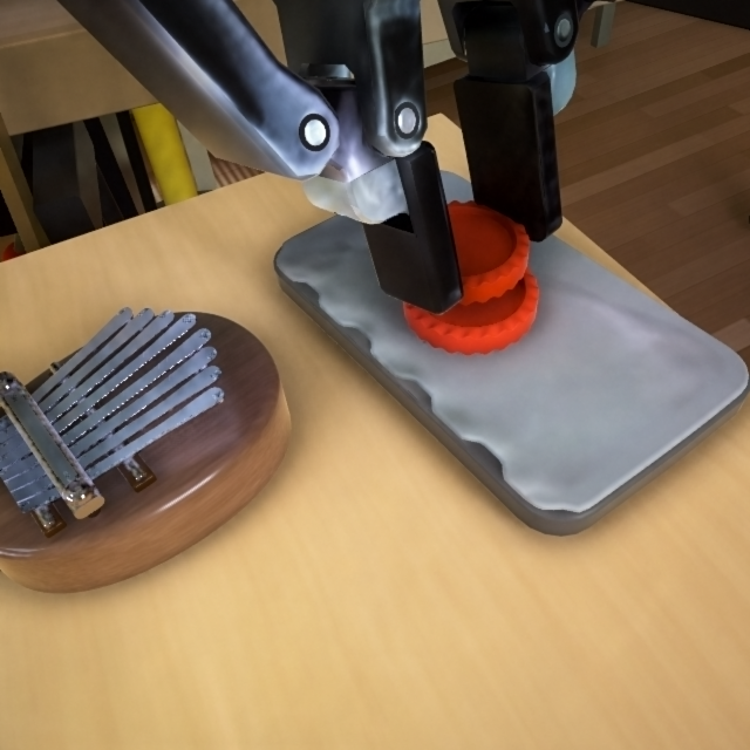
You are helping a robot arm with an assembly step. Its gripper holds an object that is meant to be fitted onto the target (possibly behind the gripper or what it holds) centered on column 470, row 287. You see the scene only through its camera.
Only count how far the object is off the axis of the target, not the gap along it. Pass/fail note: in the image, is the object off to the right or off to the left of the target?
Off to the left

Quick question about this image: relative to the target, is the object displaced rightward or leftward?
It's displaced leftward.

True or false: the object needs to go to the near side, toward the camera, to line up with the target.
True
